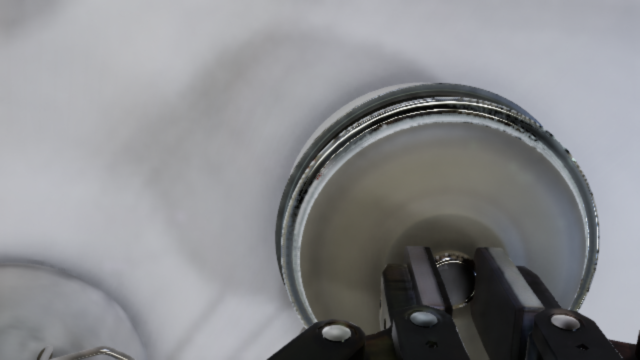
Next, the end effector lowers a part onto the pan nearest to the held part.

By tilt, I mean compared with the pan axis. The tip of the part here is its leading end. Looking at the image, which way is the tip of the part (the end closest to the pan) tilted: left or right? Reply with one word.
right

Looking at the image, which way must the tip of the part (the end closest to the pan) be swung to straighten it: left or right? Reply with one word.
left

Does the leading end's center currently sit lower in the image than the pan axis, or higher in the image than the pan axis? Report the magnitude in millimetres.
0 mm

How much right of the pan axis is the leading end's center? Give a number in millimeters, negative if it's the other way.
-1

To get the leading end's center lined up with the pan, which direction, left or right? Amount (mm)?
1 mm right

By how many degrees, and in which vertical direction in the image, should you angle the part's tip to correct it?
3° up

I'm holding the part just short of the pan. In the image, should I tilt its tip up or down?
Up
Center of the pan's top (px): (427, 234)
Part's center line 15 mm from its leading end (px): (447, 275)
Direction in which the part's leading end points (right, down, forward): [0.01, -0.29, 0.96]
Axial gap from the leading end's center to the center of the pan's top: 14 mm
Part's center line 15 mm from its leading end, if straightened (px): (454, 278)
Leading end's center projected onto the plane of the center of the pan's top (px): (425, 234)
